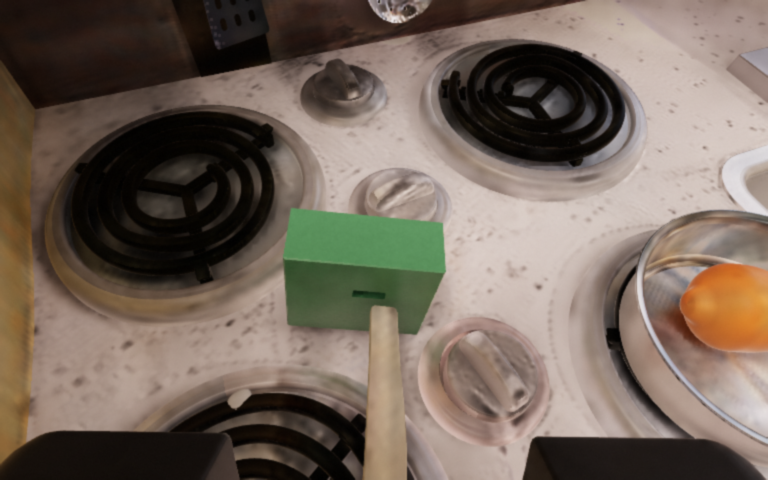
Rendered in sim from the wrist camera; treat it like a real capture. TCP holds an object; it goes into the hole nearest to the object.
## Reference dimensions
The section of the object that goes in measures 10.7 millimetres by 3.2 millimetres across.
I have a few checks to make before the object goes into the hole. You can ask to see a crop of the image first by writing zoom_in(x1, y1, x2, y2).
zoom_in(280, 230, 450, 400)
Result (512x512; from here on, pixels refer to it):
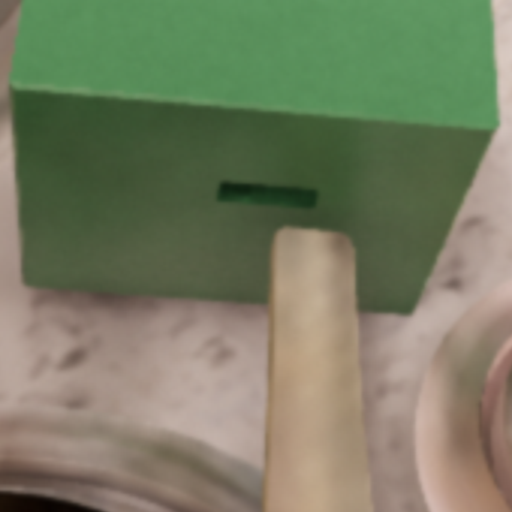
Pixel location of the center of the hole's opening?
(267, 195)
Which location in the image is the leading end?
(312, 236)
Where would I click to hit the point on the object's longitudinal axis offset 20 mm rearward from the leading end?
(310, 374)
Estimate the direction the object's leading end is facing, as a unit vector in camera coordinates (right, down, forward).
[0.01, -0.73, 0.68]
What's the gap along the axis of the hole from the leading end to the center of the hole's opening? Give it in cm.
0.22 cm
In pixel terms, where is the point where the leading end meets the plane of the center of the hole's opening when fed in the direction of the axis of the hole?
(312, 221)
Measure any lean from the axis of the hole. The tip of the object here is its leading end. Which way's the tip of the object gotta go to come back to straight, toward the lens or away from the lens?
Toward
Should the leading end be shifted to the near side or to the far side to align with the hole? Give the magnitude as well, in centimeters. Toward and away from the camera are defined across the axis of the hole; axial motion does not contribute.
0.67 cm to the near side
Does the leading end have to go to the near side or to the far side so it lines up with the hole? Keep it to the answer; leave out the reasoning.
near side
